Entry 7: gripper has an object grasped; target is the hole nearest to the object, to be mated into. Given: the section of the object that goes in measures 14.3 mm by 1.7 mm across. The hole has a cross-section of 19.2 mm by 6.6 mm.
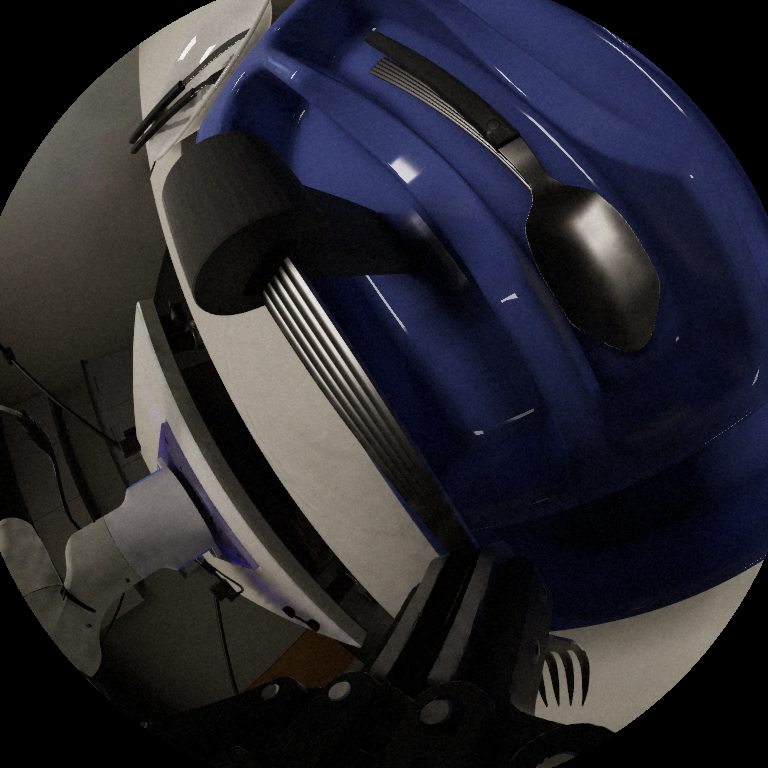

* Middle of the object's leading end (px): (272, 274)
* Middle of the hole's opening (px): (266, 269)
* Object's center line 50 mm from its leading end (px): (400, 461)
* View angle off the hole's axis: 59 degrees
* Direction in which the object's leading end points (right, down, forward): [-0.57, -0.82, -0.01]
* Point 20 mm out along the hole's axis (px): (307, 341)
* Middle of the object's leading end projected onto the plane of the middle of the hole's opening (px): (269, 269)
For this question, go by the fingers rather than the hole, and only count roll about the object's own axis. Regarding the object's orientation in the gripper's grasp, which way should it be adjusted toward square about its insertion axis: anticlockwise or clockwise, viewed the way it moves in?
Clockwise
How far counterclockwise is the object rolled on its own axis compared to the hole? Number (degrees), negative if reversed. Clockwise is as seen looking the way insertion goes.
0
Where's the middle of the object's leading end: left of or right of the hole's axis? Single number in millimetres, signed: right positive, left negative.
+0.6
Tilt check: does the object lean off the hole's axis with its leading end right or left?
Left
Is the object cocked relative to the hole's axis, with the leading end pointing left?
Yes
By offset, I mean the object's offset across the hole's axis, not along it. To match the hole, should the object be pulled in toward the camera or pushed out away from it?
Pulled in
